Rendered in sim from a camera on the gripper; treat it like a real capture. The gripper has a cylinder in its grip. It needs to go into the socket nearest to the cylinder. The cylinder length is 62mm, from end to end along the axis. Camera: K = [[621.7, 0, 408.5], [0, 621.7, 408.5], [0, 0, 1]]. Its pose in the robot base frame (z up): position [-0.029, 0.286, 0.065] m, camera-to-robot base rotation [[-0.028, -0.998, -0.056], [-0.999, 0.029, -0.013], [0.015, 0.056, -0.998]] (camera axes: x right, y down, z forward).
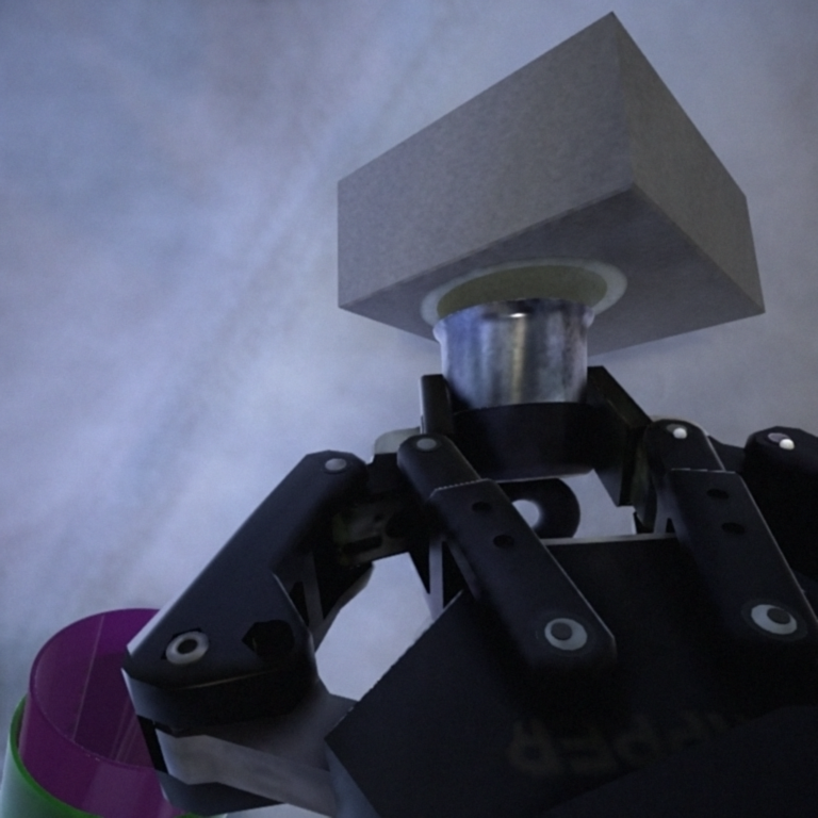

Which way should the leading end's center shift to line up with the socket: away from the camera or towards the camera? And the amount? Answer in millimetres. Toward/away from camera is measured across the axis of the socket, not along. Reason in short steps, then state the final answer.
Leading end at (511,324), socket at (519,302)
Gap along the axis ≈ 3.5 mm
Pushed straight in, it lands at (510,312)
Its miss has a component of 8.7 px away from the camera
Scale that way ≈ 1.4 px/mm
Offset = 8.7 / 1.4 = 6.2 mm
Answer: 6.2 mm towards
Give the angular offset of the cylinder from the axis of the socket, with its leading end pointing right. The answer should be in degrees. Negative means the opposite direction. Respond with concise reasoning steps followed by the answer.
Leading end at (511,324)
30 mm back along its center line: (518,435)
If it were straight, that would be at (519,434)
The difference has a component of 1.5 px left
At about 3.92 px/mm, that's 1.5 / 3.92 = 0.4 mm
Its rear end leans asin(0.4 / 30) = 1° that way, so its leading end points right
Answer: +1
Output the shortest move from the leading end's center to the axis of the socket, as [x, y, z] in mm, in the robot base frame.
[1.8, -1.2, 6.3]
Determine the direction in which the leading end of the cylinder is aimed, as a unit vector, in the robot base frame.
[0.97, 0.00, -0.23]
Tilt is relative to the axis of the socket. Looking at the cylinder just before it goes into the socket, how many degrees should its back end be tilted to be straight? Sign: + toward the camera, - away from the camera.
+3°
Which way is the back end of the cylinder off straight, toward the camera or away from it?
Away from the camera, by 3°.
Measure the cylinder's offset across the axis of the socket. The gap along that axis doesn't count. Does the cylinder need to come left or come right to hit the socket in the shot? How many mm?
Right, 2.5 mm
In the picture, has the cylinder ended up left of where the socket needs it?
Yes
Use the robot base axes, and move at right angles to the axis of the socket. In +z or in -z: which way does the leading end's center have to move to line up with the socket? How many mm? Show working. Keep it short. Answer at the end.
Move right ≈ 2.5 mm, along [0.06, -0.98, 0.19]
Move away from the camera ≈ -6.2 mm, along [-0.27, -0.20, -0.94]
z: 2.5 × 0.19 + -6.2 × -0.94 = 6.3 mm
Answer: 6.3 mm +z
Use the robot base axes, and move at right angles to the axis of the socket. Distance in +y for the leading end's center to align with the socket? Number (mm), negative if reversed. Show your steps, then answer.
Move right ≈ 2.5 mm, along [0.06, -0.98, 0.19]
Move away from the camera ≈ -6.2 mm, along [-0.27, -0.20, -0.94]
y: 2.5 × -0.98 + -6.2 × -0.2 = -1.2 mm
Answer: -1.2
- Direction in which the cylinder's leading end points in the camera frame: [-0.03, -0.98, 0.17]
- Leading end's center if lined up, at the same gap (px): (520,315)
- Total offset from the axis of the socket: 6.7 mm
